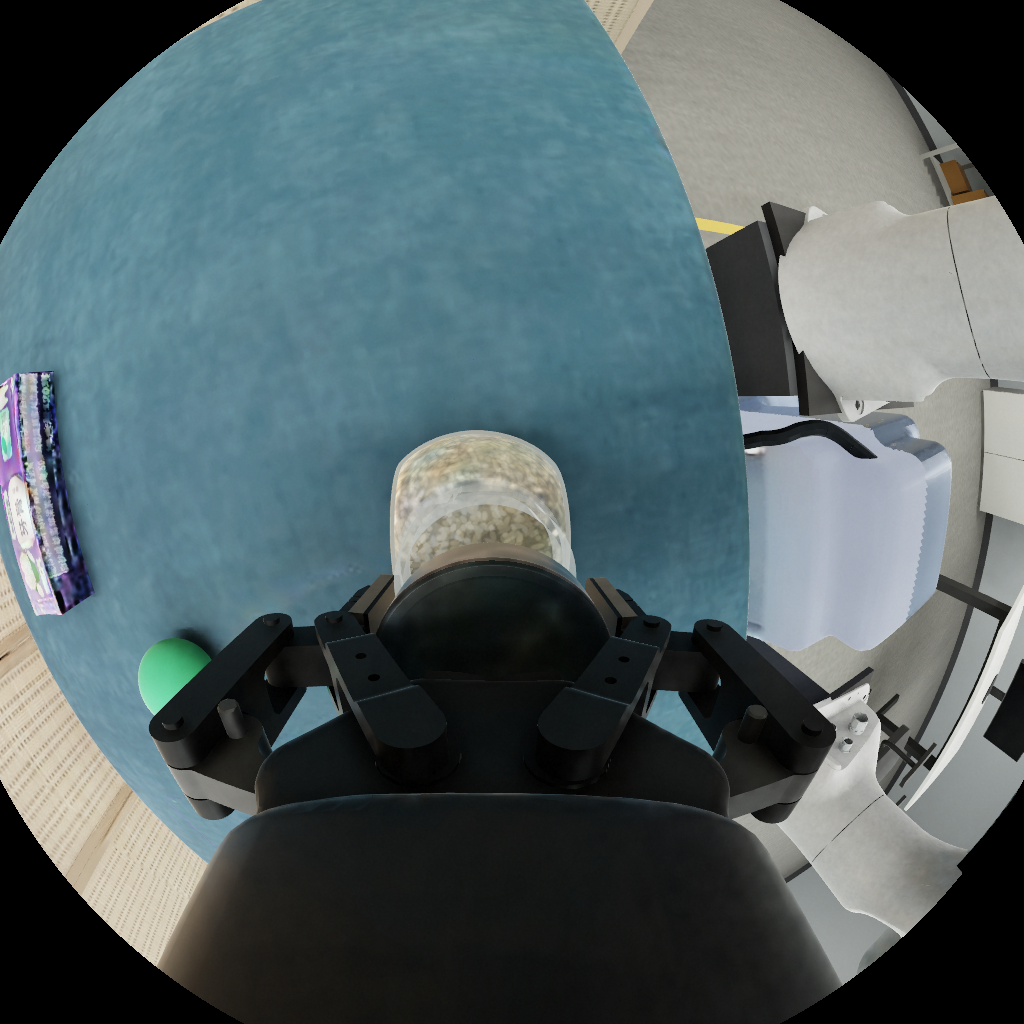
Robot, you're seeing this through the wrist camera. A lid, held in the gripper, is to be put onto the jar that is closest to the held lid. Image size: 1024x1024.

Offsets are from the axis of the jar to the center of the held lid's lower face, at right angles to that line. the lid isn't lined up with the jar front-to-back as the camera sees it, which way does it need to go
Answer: forward, toward the camera

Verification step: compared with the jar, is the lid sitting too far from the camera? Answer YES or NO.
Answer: YES

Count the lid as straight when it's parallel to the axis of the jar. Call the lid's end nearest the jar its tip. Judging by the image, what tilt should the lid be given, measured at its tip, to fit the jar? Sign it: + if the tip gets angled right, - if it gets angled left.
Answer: -4°

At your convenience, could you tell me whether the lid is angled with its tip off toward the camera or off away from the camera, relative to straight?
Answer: Away

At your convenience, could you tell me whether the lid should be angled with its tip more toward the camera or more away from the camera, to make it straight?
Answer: Toward

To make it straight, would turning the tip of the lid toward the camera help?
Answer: Yes
